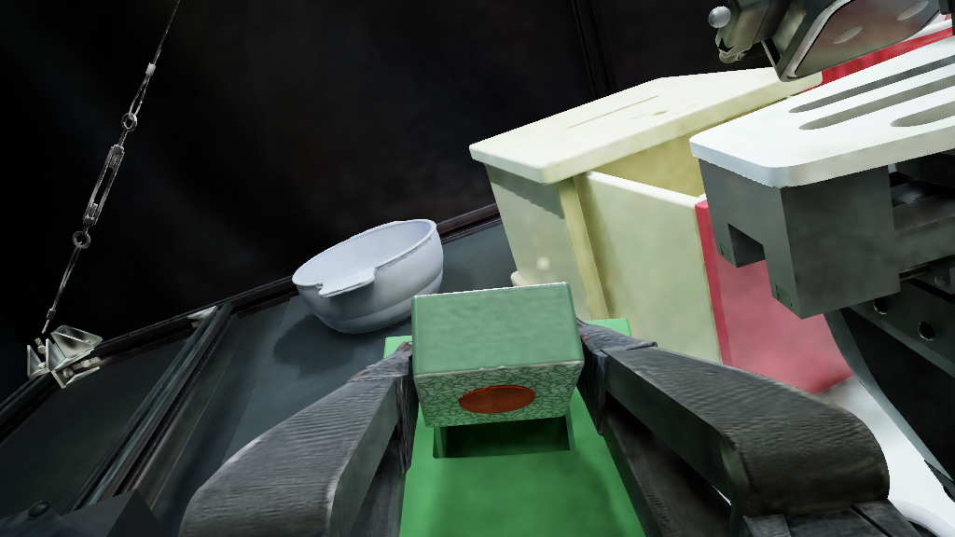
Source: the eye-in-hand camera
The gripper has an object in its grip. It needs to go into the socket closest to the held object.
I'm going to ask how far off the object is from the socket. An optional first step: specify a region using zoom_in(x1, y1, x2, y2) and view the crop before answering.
zoom_in(340, 180, 640, 480)
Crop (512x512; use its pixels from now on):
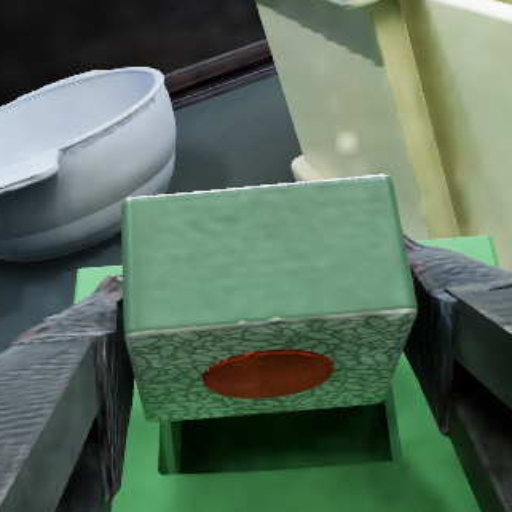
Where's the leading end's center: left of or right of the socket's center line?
Left
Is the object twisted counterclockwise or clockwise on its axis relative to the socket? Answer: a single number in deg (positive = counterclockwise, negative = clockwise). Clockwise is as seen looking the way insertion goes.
3
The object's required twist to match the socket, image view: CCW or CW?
CW
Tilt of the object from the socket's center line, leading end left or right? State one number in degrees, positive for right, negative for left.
-4
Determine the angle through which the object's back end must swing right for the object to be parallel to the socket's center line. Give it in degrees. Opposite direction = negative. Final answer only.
-4
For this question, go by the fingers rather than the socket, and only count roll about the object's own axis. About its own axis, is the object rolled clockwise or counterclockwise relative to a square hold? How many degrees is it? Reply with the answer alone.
Clockwise, 1°
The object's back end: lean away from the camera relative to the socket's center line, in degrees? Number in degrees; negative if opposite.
-12
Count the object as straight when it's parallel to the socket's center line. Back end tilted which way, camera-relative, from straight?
Toward the camera.
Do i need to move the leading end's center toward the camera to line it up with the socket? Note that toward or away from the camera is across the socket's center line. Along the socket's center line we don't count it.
Yes
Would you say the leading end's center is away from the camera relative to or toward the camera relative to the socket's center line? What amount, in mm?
Away, 5.1 mm
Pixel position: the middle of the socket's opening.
[275, 403]
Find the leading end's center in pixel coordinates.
[258, 349]
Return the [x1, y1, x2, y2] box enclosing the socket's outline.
[157, 335, 403, 478]
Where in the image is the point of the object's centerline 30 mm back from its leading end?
[259, 272]
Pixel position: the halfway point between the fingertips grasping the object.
[255, 277]
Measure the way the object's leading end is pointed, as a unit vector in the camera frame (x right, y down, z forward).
[0.02, 0.52, 0.85]
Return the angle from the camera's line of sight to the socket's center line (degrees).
28°
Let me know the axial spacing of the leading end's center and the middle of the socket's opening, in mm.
9.3 mm
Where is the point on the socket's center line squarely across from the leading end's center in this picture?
[271, 375]
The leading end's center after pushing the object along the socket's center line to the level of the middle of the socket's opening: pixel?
[263, 378]
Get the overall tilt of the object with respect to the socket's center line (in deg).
12°
